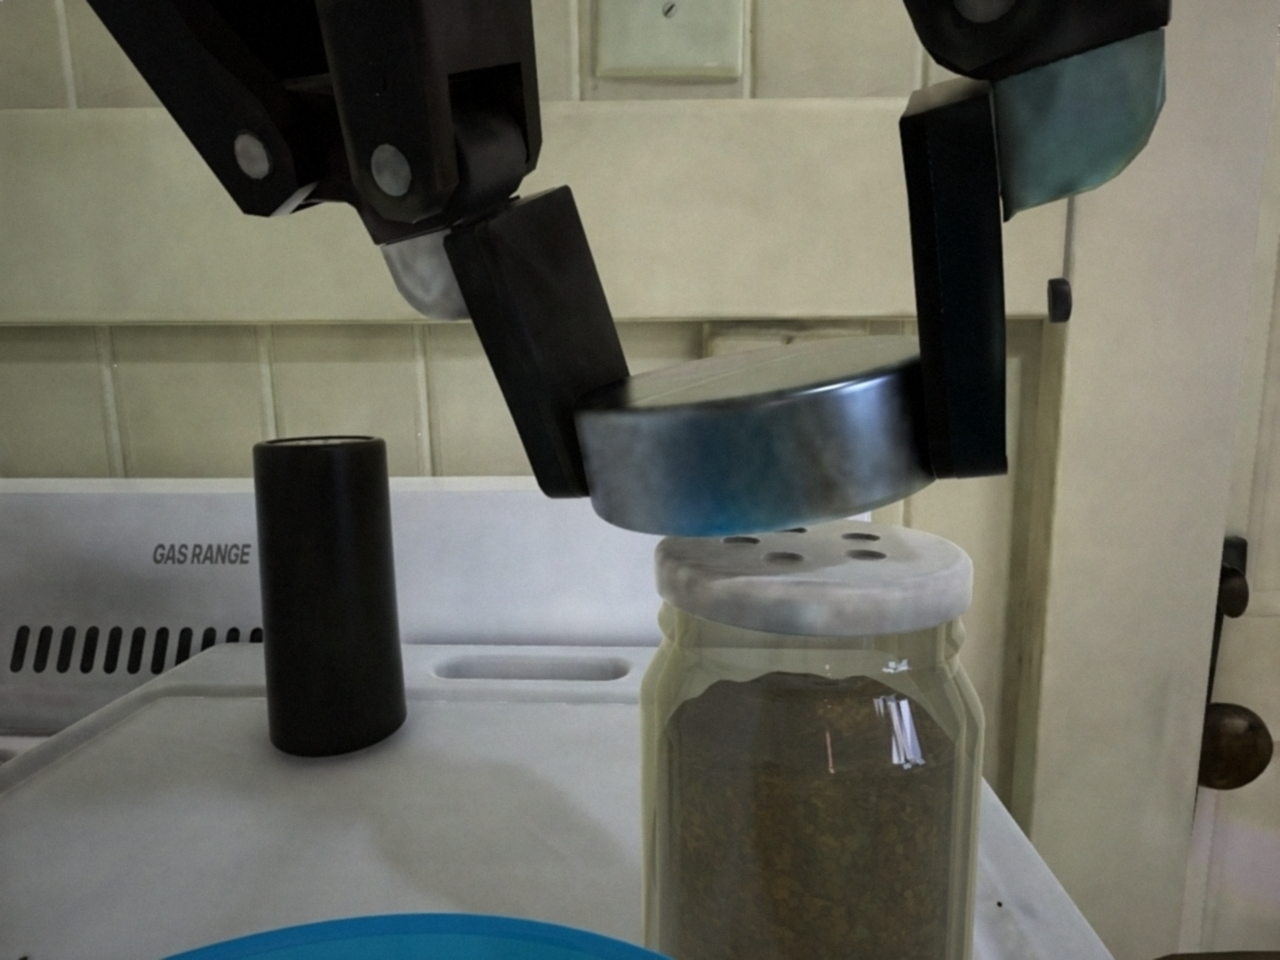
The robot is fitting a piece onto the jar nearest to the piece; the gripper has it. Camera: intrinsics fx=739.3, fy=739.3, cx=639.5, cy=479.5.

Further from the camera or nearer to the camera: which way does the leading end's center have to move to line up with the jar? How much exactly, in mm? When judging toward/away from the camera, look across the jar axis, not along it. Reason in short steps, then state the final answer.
Leading end at [763, 476], jar at [806, 543]
Gap along the axis ≈ 8.2 mm
Pushed straight on, it lands at [763, 539]
Its miss has a component of 2.8 px further from the camera
Scale that way ≈ 1.72 px/mm
Offset = 2.8 / 1.72 = 1.6 mm
Final answer: nearer, 1.6 mm
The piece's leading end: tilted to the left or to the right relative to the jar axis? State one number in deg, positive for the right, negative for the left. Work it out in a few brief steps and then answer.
Leading end at [763, 476]
10 mm back along its center line: [752, 399]
If it were straight, that would be at [764, 397]
The difference has a component of 11.5 px to the left
At about 8.06 px/mm, that's 11.5 / 8.06 = 1.4 mm
Its rear end leans asin(1.4 / 10) = 8° that way, so its leading end points to the right
Final answer: 8
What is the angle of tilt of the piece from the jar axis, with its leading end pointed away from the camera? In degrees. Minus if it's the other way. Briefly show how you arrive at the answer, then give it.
If it were straight, the piece would be seen about 82° from end-on
It's seen about 75° from end-on
Its rear end leans 82 - 75 = 7° nearer to the camera, so its leading end points further from the camera
Final answer: 7
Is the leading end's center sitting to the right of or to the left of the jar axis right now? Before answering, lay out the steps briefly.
Leading end at [763, 476], jar at [806, 543]
Gap along the axis ≈ 8.2 mm
Pushed straight on, it lands at [763, 539]
Its miss has a component of 43.3 px to the left
Scale that way ≈ 7.97 px/mm
Offset = 43.3 / 7.97 = 5.4 mm
Final answer: left
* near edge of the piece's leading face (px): [761, 536]
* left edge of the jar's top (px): [655, 538]
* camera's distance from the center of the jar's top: 9.6 cm
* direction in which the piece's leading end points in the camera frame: [0.18, 0.95, 0.24]
